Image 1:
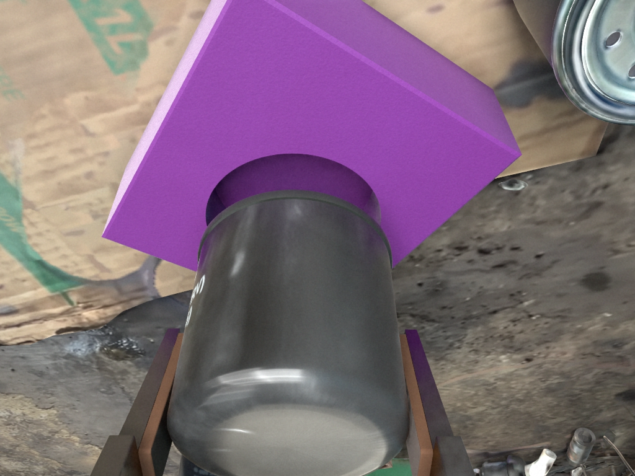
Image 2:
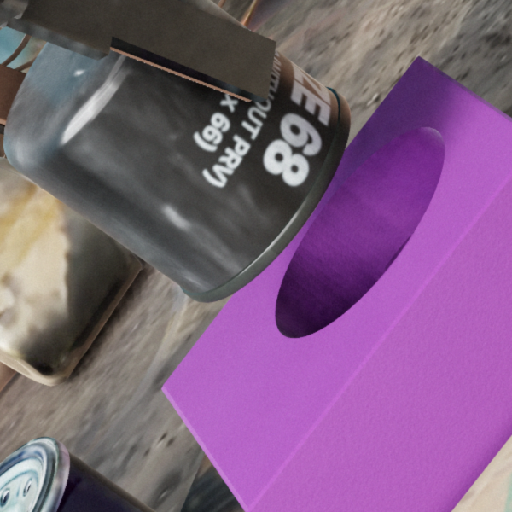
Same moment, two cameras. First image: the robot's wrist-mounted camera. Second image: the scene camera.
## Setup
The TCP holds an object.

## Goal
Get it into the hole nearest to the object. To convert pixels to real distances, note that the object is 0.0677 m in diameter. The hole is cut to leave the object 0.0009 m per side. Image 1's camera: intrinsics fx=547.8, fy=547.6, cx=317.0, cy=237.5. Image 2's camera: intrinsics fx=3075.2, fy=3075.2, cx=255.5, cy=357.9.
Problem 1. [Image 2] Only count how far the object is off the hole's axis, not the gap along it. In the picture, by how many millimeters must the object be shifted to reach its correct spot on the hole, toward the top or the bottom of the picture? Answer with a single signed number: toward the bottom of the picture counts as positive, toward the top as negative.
-7.3 mm

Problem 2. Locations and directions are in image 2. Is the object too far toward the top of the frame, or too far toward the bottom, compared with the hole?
Too far toward the bottom

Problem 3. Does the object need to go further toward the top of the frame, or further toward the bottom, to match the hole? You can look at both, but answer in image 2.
Further toward the top

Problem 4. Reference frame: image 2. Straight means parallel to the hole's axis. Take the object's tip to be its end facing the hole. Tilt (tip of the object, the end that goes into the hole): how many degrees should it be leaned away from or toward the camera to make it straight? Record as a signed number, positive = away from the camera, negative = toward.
-2°

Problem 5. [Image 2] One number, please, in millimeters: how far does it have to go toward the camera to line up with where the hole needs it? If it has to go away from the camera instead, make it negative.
-3.0 mm
